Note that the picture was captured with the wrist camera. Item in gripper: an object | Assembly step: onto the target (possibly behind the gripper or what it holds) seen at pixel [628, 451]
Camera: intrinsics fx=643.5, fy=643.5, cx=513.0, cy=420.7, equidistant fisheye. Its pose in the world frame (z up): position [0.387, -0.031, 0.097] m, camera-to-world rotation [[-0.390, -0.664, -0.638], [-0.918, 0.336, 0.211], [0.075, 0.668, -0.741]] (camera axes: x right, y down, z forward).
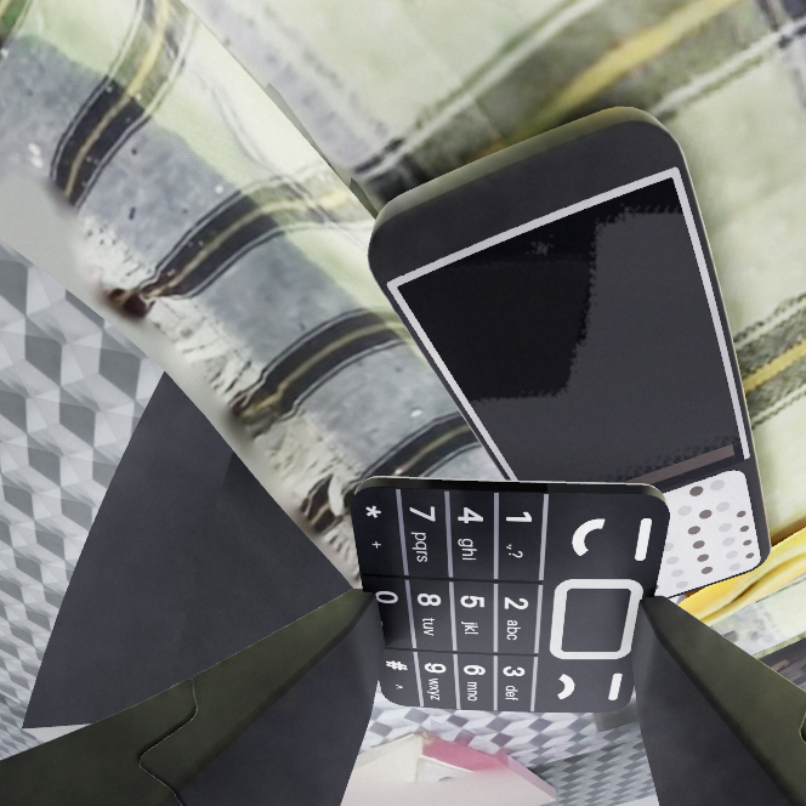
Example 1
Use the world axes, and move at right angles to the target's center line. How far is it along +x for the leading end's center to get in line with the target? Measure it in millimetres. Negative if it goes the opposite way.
-12.4
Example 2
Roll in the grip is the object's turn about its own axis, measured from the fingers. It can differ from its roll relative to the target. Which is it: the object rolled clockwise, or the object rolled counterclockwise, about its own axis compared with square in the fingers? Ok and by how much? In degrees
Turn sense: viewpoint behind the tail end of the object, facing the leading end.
Clockwise, 1.1°
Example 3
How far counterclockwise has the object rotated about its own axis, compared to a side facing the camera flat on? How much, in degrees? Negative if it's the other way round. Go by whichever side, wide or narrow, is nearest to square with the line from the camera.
0.7
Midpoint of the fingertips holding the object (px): [513, 612]
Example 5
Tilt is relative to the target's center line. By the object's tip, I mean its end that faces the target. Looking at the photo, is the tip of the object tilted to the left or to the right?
To the right.
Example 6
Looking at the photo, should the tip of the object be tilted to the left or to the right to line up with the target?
To the left.
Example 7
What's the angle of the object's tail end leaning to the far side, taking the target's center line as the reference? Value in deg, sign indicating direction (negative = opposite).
-14.9
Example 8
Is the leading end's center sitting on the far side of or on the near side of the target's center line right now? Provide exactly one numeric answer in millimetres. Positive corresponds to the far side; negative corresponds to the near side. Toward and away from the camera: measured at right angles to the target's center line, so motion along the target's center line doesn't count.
-7.3
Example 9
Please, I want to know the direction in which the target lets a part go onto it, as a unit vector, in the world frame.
[0.00, 0.00, -1.00]
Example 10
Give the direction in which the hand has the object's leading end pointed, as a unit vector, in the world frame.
[-0.26, 0.01, -0.97]
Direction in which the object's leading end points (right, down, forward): [0.02, -0.47, 0.88]
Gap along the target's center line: 34.1 mm
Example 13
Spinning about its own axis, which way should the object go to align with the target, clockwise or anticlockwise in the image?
It should go anticlockwise.
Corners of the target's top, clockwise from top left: [345, 240], [671, 104], [776, 565], [598, 623]
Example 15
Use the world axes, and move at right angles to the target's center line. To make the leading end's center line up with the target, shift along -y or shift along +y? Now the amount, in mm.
-y, 22.5 mm
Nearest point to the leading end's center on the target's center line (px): [670, 602]
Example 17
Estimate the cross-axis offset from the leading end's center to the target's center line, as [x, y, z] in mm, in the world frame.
[-12.4, -22.5, 0.0]
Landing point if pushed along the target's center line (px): [495, 448]
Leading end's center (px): [507, 607]
